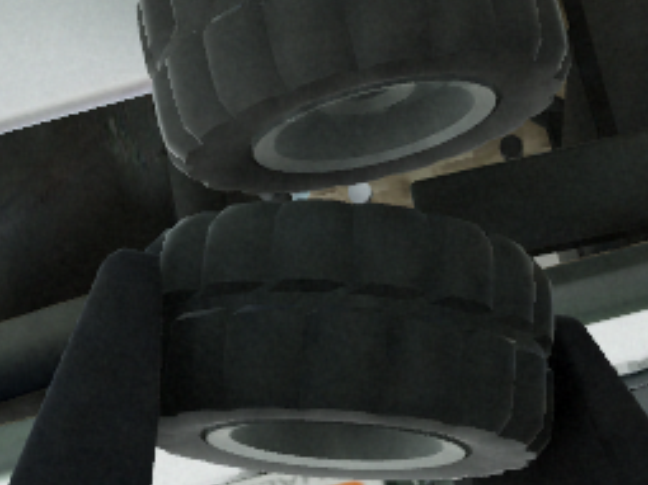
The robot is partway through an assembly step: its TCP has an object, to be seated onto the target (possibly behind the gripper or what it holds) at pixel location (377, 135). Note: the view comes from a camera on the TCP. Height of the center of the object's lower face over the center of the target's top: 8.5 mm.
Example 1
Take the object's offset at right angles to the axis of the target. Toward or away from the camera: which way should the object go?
Toward the camera
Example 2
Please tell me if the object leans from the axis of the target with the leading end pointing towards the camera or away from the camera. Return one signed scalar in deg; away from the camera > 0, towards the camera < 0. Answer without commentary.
+9
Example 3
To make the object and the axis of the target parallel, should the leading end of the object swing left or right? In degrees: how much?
left, 16°
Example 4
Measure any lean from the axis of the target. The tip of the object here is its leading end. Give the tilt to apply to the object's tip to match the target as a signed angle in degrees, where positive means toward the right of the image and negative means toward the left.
-16°
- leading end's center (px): [349, 266]
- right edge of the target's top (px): [570, 89]
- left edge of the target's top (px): [181, 181]
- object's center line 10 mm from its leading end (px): [340, 398]
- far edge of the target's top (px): [384, 183]
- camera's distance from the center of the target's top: 8.7 cm
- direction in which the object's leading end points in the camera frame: [0.05, -0.95, 0.31]
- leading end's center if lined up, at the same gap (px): [404, 245]
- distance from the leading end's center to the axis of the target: 5.1 mm
